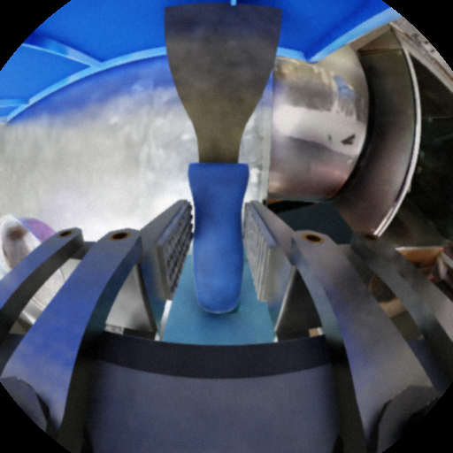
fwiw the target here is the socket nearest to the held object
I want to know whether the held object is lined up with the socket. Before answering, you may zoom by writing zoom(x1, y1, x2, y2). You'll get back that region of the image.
zoom(130, 160, 340, 370)
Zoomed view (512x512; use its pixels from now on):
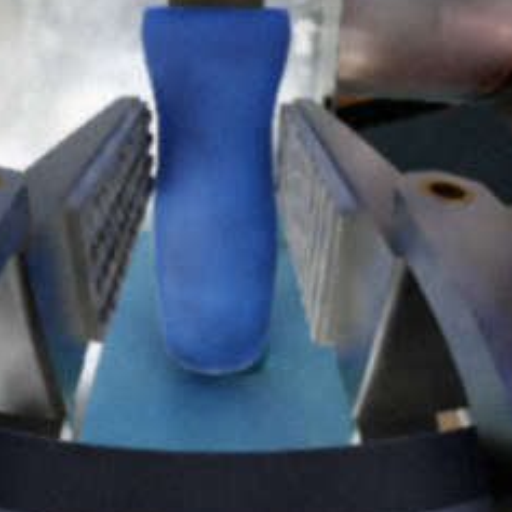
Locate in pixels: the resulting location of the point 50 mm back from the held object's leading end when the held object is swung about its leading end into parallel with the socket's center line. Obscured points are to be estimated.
(242, 236)
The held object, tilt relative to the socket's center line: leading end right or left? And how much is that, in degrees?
Right, 8 degrees
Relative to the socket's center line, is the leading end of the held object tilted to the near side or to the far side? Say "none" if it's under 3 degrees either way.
none
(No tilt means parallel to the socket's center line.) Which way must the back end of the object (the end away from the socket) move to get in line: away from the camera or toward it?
Away from the camera
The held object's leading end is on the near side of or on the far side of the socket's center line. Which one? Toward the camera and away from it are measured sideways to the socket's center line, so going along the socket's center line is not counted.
Near side
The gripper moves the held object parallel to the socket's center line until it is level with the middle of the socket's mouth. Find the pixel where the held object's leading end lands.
(214, 366)
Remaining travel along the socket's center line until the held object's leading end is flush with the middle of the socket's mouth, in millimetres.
1.6 mm
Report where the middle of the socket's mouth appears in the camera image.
(221, 350)
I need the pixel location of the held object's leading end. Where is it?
(215, 363)
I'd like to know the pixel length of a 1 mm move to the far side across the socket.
2.2
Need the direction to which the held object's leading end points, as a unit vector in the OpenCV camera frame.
[-0.02, 0.90, 0.44]
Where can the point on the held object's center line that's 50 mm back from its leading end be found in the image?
(214, 235)
